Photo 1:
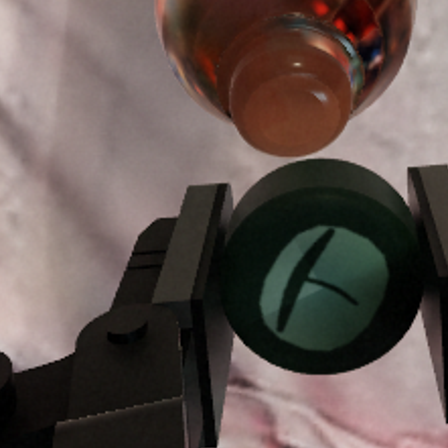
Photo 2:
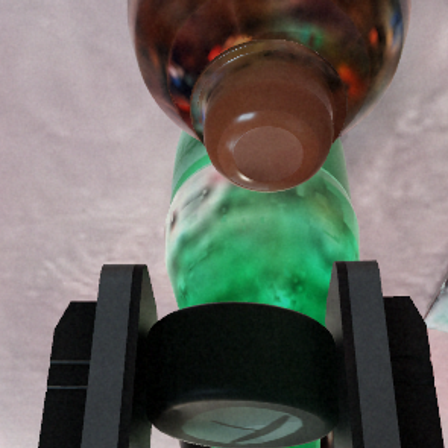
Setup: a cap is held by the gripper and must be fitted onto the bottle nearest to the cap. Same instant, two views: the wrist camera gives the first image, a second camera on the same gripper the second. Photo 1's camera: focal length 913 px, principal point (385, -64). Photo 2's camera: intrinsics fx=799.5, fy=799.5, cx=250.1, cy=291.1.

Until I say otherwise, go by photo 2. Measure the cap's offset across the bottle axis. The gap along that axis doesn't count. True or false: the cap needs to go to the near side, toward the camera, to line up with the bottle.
True
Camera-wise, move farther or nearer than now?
Nearer
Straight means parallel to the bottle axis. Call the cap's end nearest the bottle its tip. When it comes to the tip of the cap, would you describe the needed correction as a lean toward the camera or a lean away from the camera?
Away
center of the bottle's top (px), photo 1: (292, 118)
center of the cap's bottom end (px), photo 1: (323, 241)
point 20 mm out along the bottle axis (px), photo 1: (293, 179)
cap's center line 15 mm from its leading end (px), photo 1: (325, 288)
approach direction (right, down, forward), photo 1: [-0.11, -0.39, 0.91]
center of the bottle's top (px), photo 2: (268, 154)
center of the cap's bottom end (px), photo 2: (240, 335)
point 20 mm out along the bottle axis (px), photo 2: (269, 224)
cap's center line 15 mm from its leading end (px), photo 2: (240, 423)
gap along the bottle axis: 42.1 mm
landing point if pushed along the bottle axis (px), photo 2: (244, 171)
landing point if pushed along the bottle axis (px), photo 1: (313, 98)
